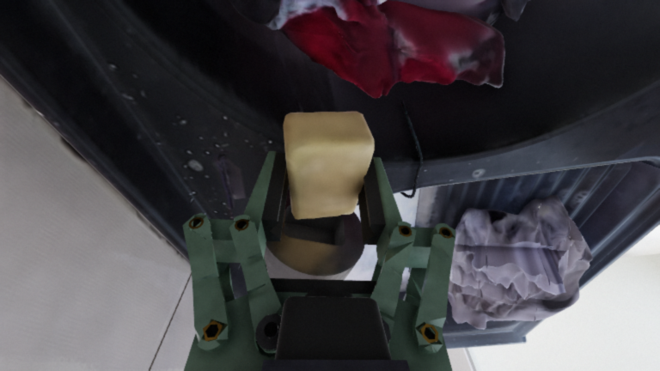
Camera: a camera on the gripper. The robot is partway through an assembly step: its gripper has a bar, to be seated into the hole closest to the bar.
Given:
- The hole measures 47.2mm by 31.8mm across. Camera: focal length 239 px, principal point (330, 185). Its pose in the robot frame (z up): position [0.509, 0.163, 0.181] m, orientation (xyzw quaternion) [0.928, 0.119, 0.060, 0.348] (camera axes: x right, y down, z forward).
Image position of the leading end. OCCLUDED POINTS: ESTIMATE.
(321, 202)

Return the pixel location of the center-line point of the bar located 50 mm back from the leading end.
(326, 155)

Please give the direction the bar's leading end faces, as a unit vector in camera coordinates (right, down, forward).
[-0.09, 0.61, 0.79]

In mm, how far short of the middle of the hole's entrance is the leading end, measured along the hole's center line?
15.3 mm

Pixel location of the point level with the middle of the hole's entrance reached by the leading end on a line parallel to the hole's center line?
(316, 215)

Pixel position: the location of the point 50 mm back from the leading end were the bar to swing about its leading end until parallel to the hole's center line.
(344, 148)

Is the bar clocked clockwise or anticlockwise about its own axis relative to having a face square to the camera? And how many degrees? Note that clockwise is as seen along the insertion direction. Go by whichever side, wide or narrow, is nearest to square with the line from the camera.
Anticlockwise, 14°

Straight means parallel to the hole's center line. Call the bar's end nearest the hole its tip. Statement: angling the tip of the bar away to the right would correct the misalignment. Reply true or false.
false

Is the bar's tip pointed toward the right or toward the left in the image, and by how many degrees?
Toward the right, 9°

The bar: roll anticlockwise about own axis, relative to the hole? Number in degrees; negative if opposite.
+11

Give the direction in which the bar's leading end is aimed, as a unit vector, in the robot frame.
[0.18, -0.97, -0.19]

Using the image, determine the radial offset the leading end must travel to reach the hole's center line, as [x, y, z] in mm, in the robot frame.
[-0.5, 0.0, 9.4]

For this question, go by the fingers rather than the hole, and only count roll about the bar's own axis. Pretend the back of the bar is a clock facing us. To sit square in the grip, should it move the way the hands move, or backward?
It should move the way the hands move, 10°.

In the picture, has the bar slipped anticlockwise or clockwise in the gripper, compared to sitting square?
anticlockwise

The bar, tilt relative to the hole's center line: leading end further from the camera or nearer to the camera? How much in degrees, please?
Further, 14°

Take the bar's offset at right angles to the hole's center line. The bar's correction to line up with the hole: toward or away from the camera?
Toward

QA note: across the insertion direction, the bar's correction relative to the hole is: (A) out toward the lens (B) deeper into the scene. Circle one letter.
A
